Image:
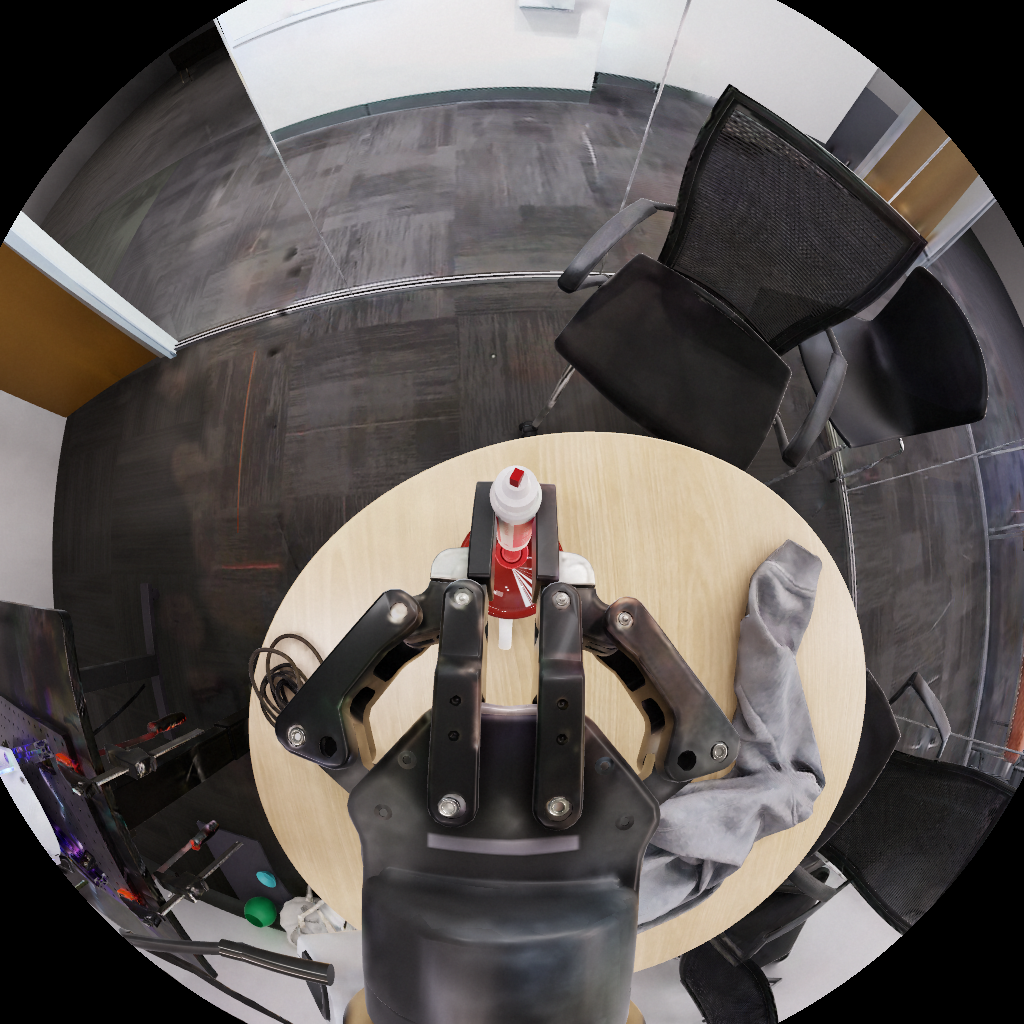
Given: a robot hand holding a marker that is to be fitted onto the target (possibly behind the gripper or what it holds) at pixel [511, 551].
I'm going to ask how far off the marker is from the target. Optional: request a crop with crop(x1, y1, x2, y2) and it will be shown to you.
crop(460, 500, 560, 600)
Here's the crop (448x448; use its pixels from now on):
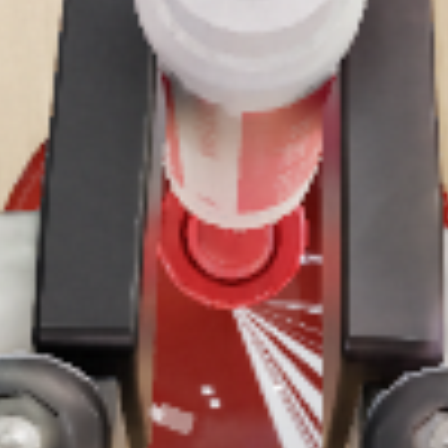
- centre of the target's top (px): [232, 231]
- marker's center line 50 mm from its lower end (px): [244, 78]
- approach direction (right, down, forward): [-0.01, 0.14, 0.99]
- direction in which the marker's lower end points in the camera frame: [0.00, 0.20, 0.98]
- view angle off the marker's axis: 8°
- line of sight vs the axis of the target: 2°
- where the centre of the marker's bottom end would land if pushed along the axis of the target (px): [239, 157]
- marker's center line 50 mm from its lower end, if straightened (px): [249, 111]
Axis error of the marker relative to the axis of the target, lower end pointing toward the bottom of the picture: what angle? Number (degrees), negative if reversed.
4
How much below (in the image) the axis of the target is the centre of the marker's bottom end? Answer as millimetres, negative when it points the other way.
-9.1
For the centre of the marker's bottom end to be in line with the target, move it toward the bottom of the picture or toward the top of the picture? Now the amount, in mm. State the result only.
down, 9.1 mm
